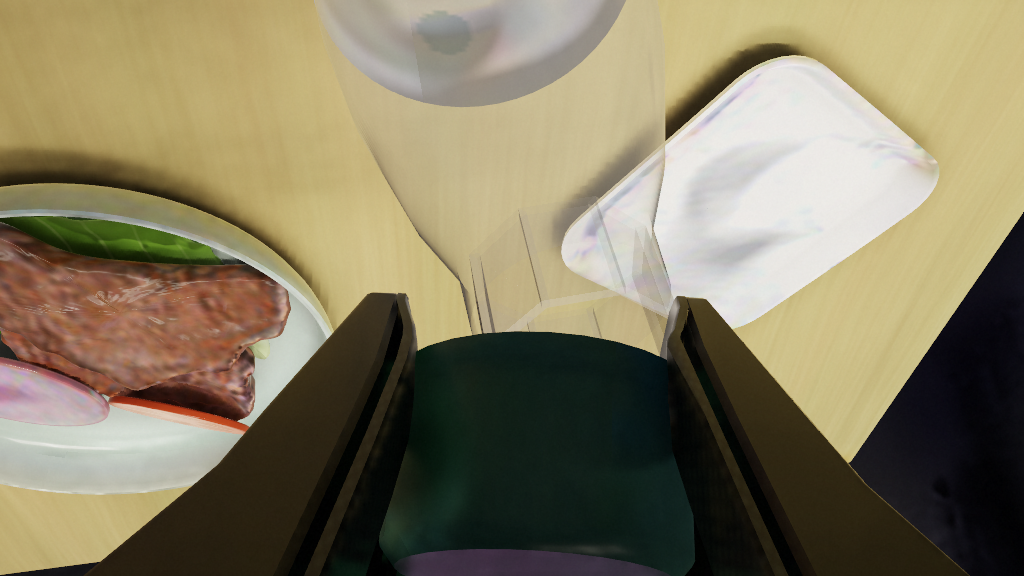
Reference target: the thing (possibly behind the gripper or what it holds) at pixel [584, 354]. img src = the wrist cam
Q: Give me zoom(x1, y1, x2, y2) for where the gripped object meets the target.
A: zoom(310, 46, 840, 576)
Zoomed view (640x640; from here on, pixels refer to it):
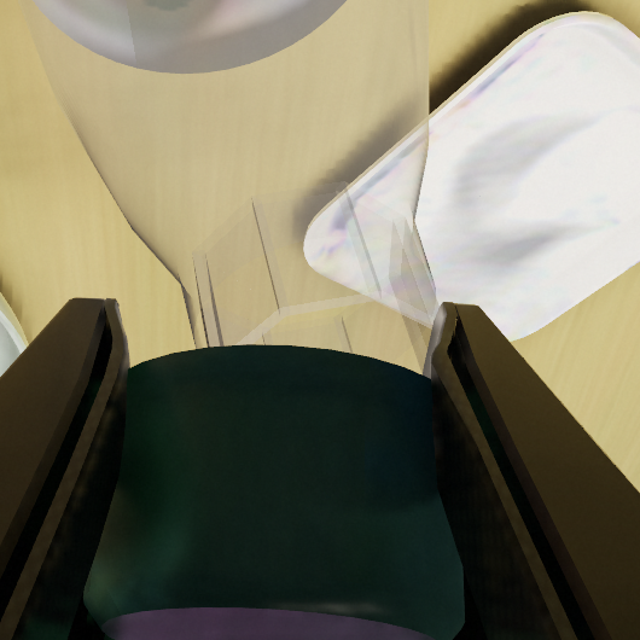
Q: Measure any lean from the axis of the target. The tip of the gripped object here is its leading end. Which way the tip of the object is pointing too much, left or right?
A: It points too much to the right.
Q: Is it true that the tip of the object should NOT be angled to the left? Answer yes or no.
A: no
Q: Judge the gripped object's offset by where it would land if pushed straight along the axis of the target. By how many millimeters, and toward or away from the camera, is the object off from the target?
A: 9.7 mm toward the camera.
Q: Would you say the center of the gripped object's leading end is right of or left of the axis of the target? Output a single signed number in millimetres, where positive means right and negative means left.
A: -5.7
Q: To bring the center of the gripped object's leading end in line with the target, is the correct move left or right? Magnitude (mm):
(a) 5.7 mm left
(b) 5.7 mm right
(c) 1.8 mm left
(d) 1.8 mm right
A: b
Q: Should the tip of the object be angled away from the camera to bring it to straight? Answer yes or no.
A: yes
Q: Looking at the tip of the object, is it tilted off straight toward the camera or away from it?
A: Toward
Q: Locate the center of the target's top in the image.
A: [330, 372]
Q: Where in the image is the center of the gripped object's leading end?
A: [280, 421]
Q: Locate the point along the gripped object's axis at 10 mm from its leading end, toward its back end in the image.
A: [275, 534]
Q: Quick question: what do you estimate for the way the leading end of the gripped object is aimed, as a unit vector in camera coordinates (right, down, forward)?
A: [0.06, -0.88, 0.47]
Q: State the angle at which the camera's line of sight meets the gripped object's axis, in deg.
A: 69
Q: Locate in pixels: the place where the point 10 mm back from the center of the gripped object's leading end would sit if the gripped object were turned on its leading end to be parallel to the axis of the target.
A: [304, 523]
